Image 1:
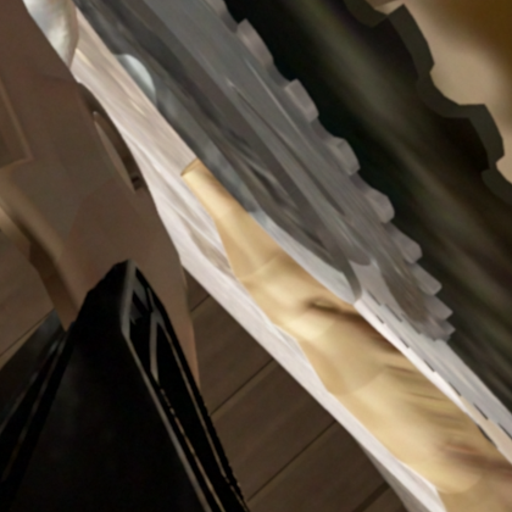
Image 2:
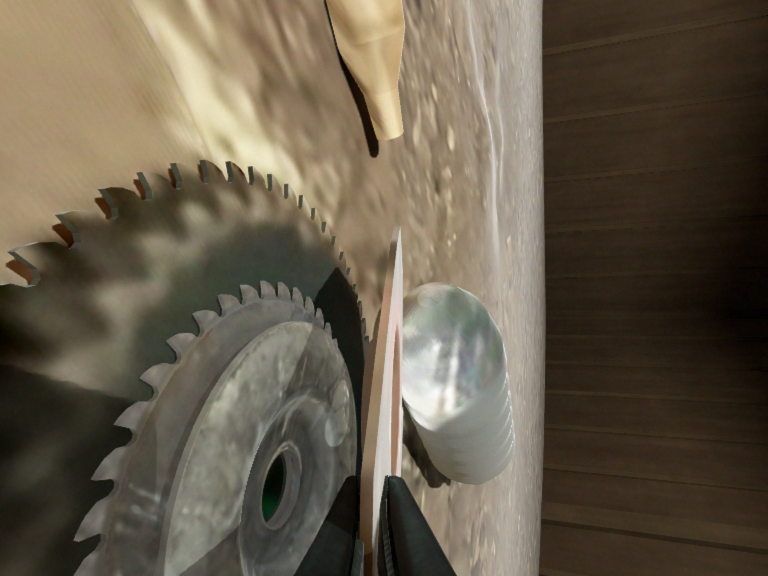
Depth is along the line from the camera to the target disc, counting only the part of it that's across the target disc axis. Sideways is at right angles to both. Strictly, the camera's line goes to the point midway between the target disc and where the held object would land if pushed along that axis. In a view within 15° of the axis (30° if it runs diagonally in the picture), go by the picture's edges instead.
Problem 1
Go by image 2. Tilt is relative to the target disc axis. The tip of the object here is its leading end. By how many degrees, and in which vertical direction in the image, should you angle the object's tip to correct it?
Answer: 3° up
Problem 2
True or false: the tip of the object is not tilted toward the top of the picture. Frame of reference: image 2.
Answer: True
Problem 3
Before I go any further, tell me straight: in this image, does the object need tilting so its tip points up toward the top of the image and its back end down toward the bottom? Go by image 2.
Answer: Yes
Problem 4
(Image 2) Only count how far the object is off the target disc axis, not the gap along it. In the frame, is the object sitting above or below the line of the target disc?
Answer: Above
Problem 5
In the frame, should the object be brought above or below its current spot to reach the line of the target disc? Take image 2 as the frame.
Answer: Below
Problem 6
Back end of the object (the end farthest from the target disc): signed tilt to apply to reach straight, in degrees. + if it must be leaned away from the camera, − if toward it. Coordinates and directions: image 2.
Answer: -14°
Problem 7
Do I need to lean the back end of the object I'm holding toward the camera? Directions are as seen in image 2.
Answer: Yes.
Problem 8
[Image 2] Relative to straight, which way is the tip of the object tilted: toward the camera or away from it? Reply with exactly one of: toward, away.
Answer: toward
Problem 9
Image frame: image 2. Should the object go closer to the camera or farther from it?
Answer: Closer
